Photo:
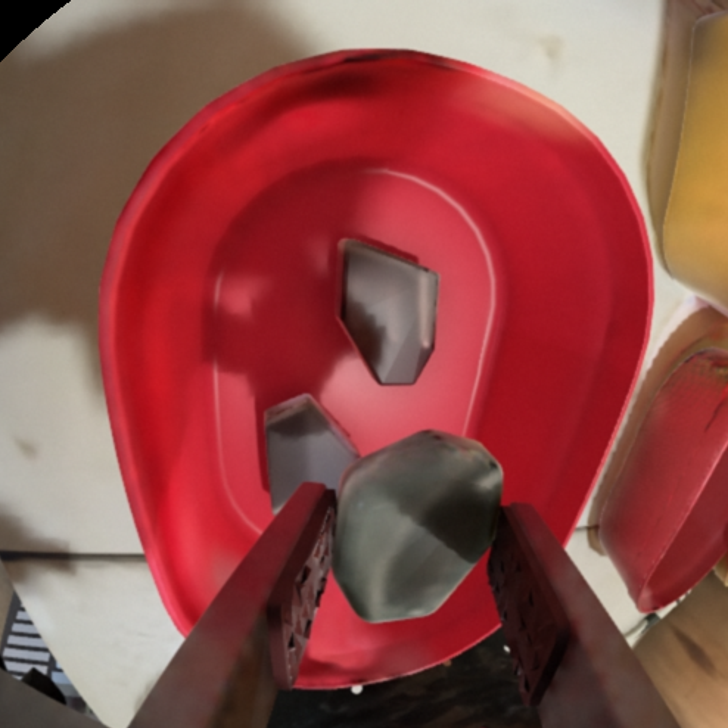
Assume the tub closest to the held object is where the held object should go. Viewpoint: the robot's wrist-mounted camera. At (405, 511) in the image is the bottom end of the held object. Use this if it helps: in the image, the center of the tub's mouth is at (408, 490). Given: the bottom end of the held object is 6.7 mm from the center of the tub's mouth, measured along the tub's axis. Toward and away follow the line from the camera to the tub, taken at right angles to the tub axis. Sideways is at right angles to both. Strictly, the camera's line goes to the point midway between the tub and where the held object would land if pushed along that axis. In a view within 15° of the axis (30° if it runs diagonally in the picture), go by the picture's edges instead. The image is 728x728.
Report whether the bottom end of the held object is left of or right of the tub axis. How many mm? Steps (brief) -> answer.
Leading end at (405, 511), tub at (408, 490)
Gap along the axis ≈ 6.7 mm
Pushed straight in, it lands at (396, 495)
Its miss has a component of 12.9 px left
Scale that way ≈ 4.06 px/mm
Offset = 12.9 / 4.06 = 3.2 mm
Answer: Left, 3.2 mm

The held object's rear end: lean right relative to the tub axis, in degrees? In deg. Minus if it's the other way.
-4

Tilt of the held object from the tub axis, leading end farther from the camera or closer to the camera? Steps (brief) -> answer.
If it were straight, the held object would be seen about 44° from end-on
It's seen about 35° from end-on
Its rear end leans 44 - 35 = 9° closer to the camera, so its leading end points farther from the camera
Answer: Farther
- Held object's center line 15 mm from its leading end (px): (420, 551)
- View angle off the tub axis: 41 degrees
